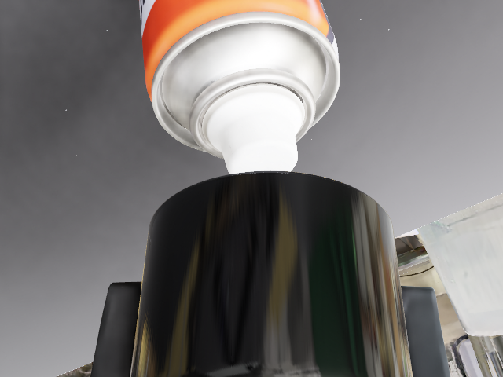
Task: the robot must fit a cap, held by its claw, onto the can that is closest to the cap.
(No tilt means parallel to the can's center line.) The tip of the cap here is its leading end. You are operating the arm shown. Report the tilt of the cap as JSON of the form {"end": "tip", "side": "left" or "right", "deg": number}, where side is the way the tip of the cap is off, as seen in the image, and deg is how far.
{"end": "tip", "side": "right", "deg": 10}
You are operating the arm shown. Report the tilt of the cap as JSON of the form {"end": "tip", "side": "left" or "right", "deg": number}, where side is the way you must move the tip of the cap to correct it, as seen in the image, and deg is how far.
{"end": "tip", "side": "left", "deg": 10}
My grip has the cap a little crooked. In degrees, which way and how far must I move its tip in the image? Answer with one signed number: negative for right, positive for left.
10°
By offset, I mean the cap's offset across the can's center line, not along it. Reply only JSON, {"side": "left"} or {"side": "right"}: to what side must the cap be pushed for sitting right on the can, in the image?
{"side": "right"}
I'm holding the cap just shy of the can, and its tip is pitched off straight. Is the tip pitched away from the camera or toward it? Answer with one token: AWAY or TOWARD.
AWAY
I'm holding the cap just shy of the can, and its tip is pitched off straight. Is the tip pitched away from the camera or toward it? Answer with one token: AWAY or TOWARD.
AWAY
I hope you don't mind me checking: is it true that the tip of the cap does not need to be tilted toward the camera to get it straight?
No
